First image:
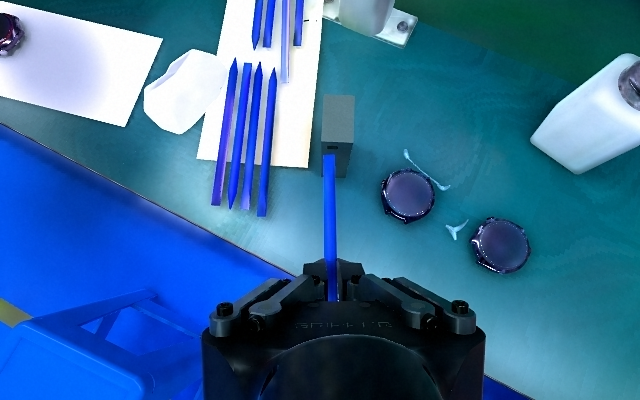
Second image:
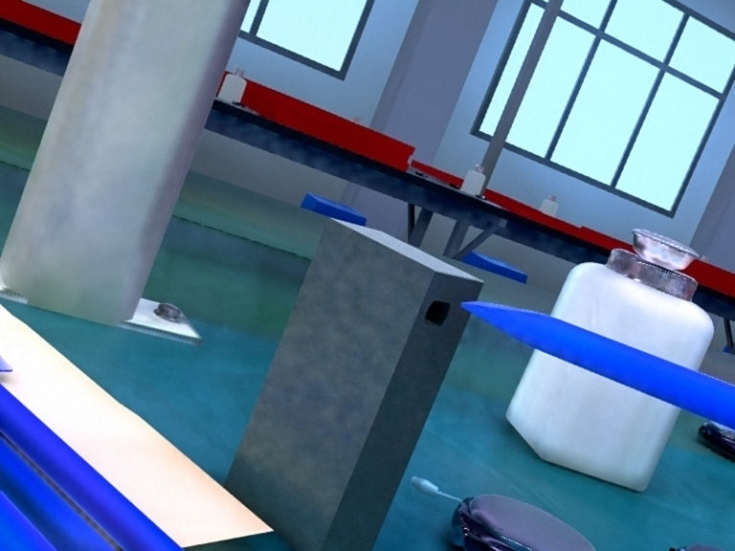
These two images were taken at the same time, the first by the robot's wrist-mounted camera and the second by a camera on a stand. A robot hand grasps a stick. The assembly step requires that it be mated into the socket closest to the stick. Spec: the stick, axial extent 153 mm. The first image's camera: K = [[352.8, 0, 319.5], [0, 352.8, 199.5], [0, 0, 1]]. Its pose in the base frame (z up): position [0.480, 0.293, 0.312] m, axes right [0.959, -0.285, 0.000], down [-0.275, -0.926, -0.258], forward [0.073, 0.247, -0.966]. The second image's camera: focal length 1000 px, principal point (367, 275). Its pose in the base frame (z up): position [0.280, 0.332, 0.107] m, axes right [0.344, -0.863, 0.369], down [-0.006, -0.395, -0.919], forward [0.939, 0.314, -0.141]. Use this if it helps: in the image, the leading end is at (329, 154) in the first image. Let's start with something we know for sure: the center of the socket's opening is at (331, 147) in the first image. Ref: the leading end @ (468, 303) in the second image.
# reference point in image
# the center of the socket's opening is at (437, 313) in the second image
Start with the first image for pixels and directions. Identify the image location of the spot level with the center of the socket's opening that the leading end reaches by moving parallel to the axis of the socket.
(329, 144)
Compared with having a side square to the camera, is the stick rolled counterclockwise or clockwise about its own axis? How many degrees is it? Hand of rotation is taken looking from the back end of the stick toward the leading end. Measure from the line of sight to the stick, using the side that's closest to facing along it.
Can't tell exactly from this view: probably between 27.0° clockwise and 14.0° counterclockwise. A closer look or another angle would help.
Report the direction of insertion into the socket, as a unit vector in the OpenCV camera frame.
[0.05, -0.97, 0.26]
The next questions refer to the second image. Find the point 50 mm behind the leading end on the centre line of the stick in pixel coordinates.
(662, 379)
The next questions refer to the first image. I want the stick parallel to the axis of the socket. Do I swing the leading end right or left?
right
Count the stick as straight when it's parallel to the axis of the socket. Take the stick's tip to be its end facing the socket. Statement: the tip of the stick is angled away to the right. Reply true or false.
false
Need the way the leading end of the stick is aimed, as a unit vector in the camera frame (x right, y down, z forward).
[0.00, -0.94, 0.33]
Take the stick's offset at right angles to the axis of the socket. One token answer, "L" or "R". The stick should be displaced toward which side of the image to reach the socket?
R
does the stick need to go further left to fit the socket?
no
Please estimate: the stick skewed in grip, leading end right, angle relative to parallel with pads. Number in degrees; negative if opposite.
0.1
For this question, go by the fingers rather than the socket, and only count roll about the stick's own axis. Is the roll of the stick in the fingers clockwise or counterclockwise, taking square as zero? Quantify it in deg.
counterclockwise, 8.0°
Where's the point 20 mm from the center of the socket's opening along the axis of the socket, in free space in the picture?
(330, 173)
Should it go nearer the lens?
No
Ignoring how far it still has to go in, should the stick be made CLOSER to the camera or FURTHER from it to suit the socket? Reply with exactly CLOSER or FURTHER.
FURTHER
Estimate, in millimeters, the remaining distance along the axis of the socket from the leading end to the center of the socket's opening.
8.4 mm
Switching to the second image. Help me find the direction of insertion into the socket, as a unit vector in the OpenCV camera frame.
[-0.70, -0.37, 0.61]
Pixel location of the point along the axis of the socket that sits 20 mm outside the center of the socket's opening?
(500, 347)
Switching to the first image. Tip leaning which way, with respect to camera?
Away from the camera.
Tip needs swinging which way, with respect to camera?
Toward the camera.
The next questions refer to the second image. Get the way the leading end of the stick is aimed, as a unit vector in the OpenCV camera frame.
[-0.76, -0.31, 0.57]
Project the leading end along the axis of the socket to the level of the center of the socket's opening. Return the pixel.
(442, 289)
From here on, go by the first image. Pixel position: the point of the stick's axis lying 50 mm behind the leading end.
(330, 222)
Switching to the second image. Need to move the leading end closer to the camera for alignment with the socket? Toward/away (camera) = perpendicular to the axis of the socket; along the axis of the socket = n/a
no
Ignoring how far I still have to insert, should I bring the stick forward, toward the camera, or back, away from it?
I should bring it back.
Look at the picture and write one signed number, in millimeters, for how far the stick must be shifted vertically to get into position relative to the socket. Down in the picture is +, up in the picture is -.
+5.8 mm
